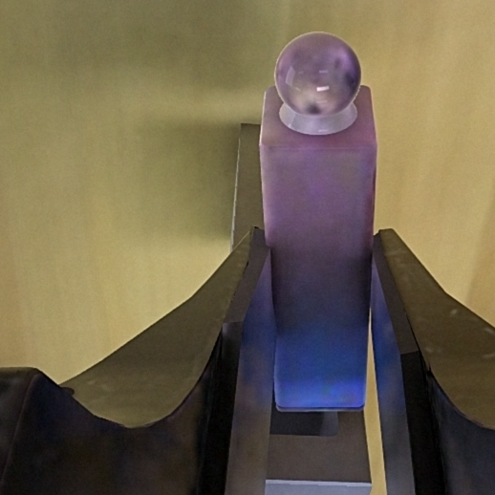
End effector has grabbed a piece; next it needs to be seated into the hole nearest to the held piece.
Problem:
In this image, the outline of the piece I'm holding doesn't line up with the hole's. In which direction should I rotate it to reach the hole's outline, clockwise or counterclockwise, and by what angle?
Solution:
Counterclockwise, 2°.

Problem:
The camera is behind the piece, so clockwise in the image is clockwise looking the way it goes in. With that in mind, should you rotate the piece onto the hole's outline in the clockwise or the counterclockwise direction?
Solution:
Rotate it in the counterclockwise direction.

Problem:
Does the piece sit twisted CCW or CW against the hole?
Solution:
It sits twisted 2° CW.

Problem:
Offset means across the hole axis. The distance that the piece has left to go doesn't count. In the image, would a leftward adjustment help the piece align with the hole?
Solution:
Yes

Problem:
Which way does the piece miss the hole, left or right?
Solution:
right

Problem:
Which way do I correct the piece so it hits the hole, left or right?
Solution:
left

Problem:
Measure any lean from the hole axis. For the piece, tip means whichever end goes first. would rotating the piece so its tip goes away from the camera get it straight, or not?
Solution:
no

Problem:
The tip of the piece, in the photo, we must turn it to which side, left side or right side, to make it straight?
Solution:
left
